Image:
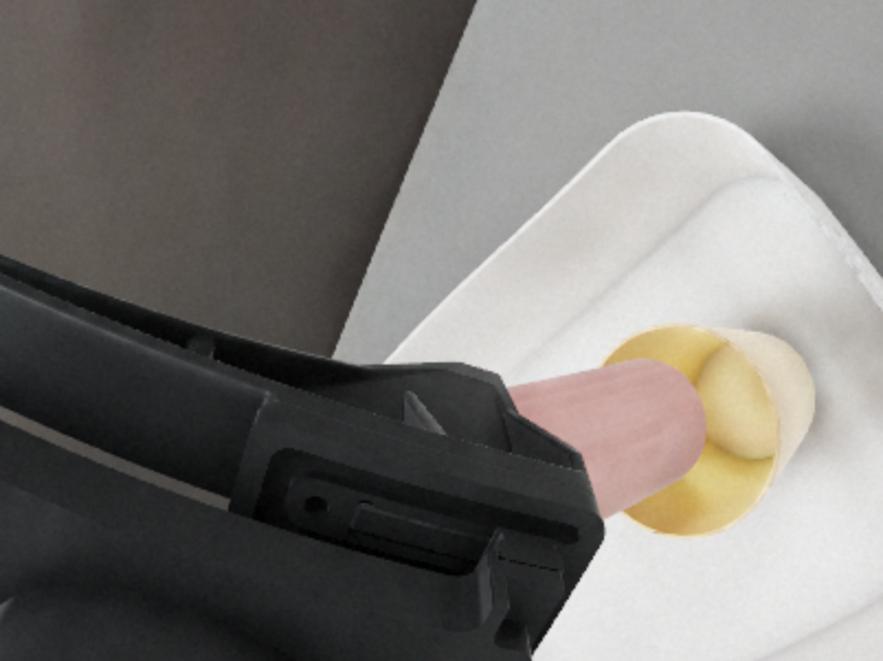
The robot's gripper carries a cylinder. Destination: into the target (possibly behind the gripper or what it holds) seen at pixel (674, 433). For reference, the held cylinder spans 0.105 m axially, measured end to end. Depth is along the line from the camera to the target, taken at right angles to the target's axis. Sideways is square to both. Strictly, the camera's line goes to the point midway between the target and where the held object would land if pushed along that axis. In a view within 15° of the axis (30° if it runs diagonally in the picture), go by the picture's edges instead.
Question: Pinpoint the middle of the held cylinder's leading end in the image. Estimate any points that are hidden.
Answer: (646, 423)

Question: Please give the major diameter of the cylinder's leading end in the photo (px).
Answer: 130

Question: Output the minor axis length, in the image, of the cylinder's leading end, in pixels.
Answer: 115

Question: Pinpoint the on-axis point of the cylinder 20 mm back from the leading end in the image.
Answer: (616, 434)

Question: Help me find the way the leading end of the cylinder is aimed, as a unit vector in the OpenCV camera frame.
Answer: [0.66, 0.09, 0.75]

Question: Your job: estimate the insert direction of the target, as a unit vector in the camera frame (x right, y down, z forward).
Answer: [0.67, 0.09, 0.74]

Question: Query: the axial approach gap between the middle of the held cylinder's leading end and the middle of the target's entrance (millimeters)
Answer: 10.6

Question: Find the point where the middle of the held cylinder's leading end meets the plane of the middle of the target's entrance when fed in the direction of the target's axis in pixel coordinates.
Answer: (660, 418)

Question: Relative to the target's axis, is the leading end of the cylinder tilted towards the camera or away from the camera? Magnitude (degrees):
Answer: 1° away

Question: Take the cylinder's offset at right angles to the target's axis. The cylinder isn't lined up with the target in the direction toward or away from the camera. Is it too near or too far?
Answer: Too far

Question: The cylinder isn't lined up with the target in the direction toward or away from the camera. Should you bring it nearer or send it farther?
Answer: Nearer

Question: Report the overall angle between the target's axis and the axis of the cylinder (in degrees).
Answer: 1
